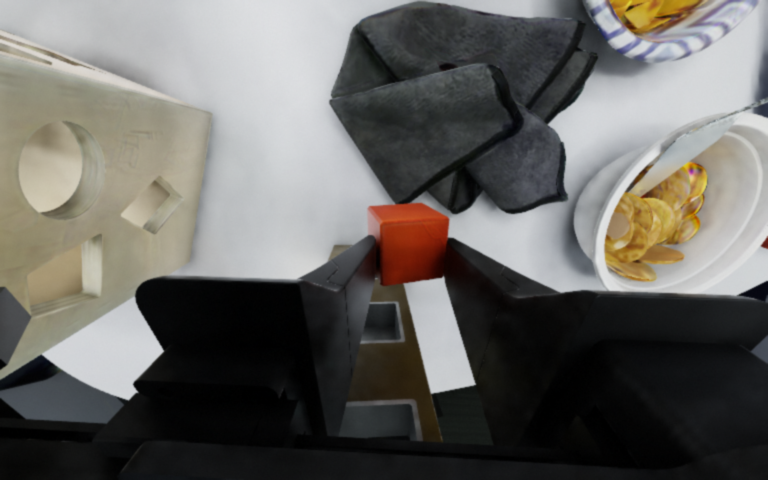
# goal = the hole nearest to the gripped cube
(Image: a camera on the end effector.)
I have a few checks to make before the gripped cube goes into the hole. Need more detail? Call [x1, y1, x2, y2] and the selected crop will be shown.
[260, 180, 520, 440]
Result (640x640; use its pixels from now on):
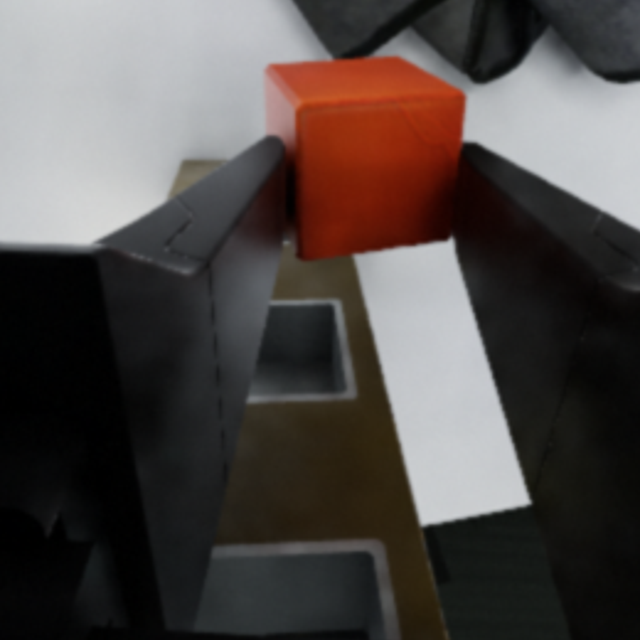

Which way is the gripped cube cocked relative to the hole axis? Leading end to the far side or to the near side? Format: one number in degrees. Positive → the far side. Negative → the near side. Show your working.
If it were straight, the gripped cube would be seen about 64° from end-on
It's seen about 62° from end-on
Its tail end leans 64 - 62 = 2° to the near side, so its leading end points to the far side
Answer: 2

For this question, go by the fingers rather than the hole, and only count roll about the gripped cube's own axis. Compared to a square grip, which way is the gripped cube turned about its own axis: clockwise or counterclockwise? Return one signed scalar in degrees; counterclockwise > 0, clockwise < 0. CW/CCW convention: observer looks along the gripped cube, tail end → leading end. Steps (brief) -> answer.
Across its leading end, its midline runs from (280, 225) to (421, 208)
Square in the fingers, that would run from (279, 215) to (427, 218)
So it's rolled about 17° counterclockwise
Answer: 17

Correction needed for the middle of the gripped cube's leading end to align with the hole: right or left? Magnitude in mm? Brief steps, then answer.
Leading end at (352, 216), hole at (269, 345)
Gap along the axis ≈ 32.3 mm
Pushed straight in, it lands at (348, 350)
Its miss has a component of 79.2 px right
Scale that way ≈ 4.56 px/mm
Offset = 79.2 / 4.56 = 17.4 mm
Answer: 17.4 mm left

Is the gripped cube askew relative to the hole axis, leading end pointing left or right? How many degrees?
0°

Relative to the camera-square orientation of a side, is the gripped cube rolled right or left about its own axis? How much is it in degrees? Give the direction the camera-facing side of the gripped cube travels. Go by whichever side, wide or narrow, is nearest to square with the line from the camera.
19° right

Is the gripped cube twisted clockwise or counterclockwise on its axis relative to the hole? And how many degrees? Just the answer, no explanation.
12° counterclockwise

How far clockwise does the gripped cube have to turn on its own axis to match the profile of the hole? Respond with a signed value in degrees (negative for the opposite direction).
12
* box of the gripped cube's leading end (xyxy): [266, 180, 454, 265]
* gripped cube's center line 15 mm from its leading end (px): (355, 146)
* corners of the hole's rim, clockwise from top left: (205, 306), (333, 303), (347, 392), (188, 397)
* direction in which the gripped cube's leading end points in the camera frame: [0.00, 0.93, 0.37]
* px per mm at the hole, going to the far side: 3.0
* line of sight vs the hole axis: 52°
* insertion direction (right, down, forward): [0.00, 0.94, 0.34]
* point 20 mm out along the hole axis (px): (267, 266)
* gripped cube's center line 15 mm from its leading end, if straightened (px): (355, 146)
